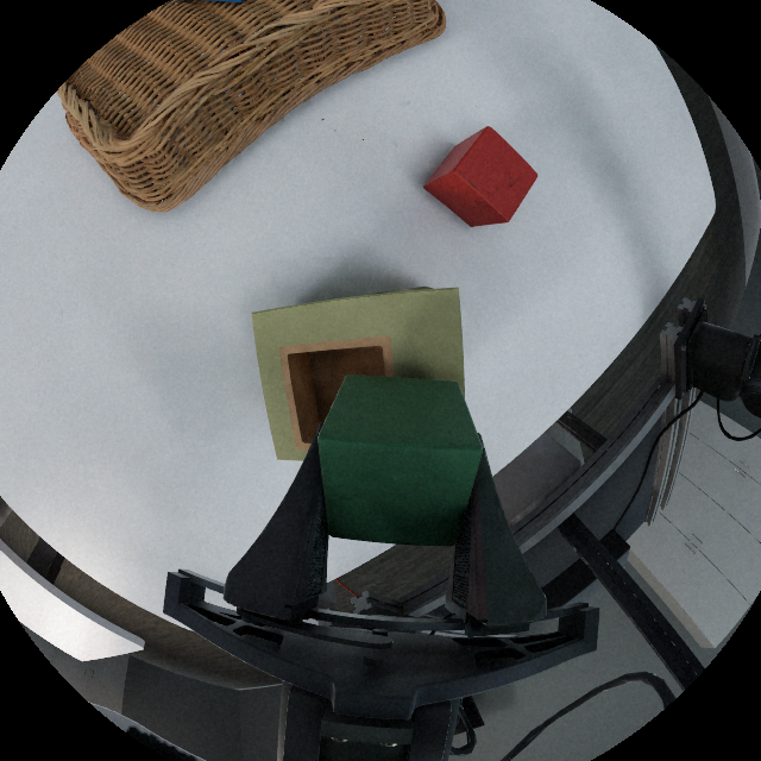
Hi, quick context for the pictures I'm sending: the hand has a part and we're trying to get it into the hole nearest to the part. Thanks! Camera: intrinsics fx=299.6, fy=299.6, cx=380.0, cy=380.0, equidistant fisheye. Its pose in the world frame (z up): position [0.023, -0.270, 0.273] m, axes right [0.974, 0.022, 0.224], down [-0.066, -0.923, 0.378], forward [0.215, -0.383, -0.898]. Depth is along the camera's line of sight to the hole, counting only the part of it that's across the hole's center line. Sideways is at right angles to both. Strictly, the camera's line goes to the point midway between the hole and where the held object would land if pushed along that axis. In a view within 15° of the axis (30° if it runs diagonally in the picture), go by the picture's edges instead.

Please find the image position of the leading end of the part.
(399, 425)

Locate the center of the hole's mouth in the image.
(338, 398)

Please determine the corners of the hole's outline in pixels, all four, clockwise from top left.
(287, 354), (382, 345), (391, 442), (301, 443)

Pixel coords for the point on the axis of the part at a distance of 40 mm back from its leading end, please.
(394, 483)

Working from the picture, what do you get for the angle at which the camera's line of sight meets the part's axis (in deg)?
32 deg

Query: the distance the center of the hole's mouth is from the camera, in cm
15.5 cm

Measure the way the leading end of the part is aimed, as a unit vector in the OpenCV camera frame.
[0.09, -0.39, 0.91]

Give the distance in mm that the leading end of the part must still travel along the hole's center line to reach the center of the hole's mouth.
11.0 mm

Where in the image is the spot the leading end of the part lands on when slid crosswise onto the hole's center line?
(331, 404)

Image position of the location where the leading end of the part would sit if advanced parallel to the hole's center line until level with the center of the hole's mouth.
(401, 417)

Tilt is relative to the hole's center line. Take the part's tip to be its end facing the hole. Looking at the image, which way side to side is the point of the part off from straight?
Left

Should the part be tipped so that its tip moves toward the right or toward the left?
Its tip should move toward the right.

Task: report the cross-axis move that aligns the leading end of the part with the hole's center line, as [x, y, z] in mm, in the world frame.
[-30.0, 6.7, -13.5]

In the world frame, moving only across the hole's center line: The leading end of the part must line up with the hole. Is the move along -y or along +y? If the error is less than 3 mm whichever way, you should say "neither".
+y

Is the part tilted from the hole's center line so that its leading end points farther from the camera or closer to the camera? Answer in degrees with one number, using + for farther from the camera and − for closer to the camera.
-7

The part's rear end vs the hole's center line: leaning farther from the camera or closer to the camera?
Farther

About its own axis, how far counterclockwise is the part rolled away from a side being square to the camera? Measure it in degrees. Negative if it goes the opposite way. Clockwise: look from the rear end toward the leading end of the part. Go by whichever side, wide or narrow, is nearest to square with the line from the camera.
0

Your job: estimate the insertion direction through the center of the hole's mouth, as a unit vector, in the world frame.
[0.38, -0.16, -0.91]

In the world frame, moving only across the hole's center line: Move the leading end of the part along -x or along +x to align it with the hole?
-x

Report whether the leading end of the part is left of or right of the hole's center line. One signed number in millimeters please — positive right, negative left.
32.3

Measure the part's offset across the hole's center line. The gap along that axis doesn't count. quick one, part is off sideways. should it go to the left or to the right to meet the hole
to the left

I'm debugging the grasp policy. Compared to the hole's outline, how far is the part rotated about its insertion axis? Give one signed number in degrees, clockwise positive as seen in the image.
9°

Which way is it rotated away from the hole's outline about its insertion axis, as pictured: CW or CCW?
CW
